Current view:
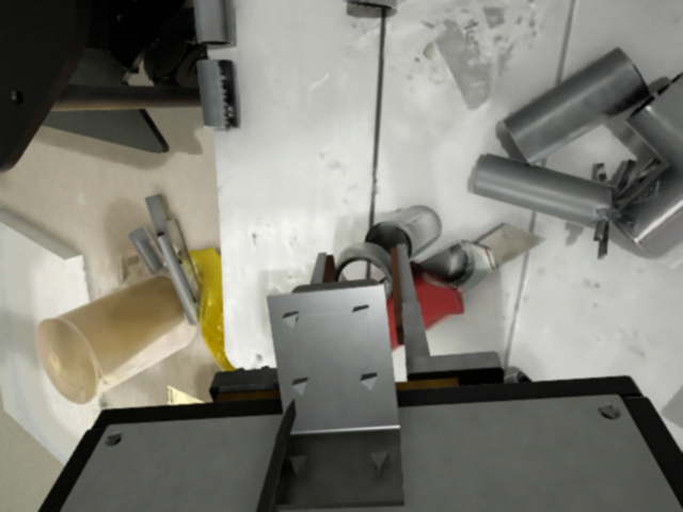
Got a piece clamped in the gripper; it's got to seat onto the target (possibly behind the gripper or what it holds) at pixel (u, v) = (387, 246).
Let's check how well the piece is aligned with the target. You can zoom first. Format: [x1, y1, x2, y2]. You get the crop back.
[320, 170, 450, 300]
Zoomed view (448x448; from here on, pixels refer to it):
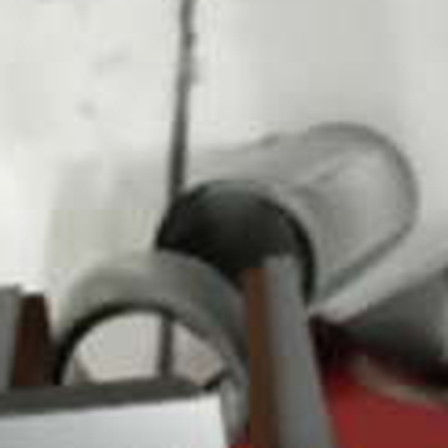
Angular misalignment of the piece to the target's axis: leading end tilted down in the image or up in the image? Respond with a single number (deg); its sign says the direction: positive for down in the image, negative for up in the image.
-3
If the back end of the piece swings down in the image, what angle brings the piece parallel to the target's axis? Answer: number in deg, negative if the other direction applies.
-3
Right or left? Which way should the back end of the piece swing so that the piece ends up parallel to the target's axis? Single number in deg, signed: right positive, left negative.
-21
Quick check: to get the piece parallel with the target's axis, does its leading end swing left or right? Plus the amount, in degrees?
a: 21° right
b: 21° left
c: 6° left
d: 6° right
a
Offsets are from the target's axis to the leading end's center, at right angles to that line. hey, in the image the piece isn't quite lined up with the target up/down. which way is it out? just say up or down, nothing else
down
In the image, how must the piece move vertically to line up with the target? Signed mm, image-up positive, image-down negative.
+5.6 mm
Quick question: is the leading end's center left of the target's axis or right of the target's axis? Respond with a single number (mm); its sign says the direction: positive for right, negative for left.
-4.2
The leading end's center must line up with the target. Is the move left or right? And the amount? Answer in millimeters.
right, 4.2 mm
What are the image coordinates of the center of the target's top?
[232, 265]
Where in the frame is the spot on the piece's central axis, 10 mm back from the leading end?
[151, 365]
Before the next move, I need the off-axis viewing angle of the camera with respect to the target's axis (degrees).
26°
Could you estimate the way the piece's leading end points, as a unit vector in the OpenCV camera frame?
[0.09, -0.37, 0.93]
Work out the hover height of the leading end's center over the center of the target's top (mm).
17.7 mm
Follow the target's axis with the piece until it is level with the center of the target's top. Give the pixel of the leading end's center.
[203, 298]
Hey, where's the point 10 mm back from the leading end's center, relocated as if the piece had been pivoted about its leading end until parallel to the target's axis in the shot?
[124, 358]
